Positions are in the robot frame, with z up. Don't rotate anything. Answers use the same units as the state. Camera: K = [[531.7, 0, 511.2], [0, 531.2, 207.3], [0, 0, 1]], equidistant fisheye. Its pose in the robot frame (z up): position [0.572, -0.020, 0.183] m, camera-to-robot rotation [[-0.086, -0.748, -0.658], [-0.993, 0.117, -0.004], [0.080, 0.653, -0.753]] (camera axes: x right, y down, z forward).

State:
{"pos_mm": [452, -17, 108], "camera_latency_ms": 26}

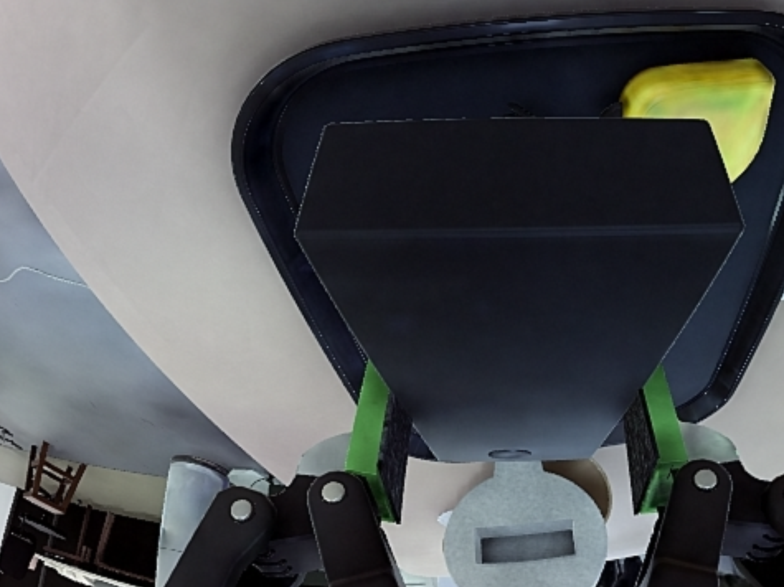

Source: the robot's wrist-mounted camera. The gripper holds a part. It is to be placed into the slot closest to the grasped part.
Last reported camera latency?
26 ms
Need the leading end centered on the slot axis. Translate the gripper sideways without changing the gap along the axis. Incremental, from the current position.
[0, 6, 9]
